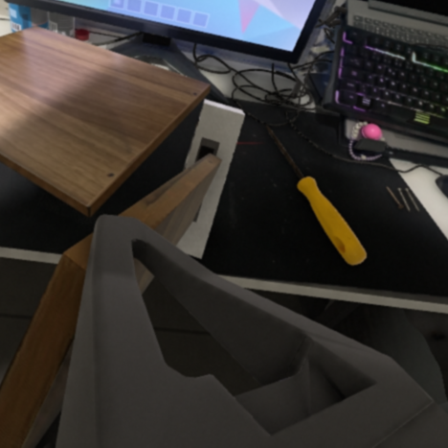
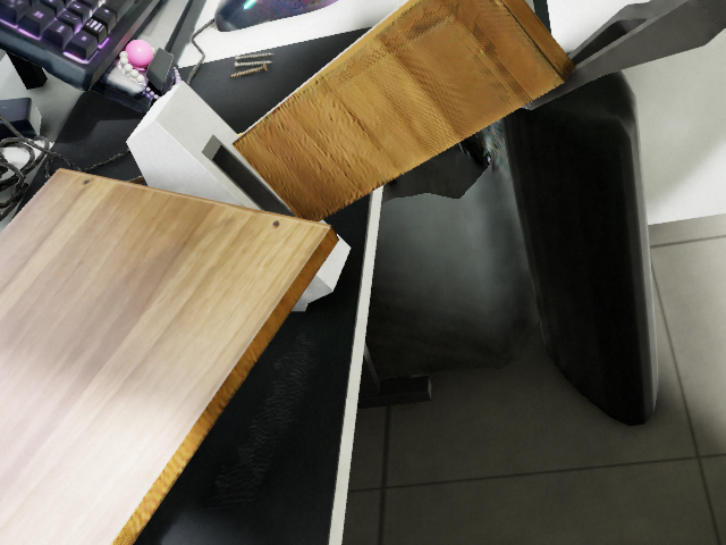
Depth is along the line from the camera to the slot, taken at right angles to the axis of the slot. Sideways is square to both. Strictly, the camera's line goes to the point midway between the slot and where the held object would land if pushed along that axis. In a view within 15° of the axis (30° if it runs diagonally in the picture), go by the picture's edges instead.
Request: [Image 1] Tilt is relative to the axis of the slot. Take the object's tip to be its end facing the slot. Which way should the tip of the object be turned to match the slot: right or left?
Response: Left
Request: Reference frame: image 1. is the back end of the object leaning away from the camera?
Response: no
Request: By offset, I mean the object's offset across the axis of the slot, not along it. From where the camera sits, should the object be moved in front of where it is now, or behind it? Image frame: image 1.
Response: in front
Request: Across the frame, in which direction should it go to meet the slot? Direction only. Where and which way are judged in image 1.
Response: left
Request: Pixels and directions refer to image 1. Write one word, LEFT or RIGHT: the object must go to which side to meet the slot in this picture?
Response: LEFT
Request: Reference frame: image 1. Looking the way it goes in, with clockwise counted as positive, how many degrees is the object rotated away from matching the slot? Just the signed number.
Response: +9.3
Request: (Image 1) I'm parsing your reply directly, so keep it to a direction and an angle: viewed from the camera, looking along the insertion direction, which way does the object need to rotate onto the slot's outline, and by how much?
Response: counterclockwise 9.3°
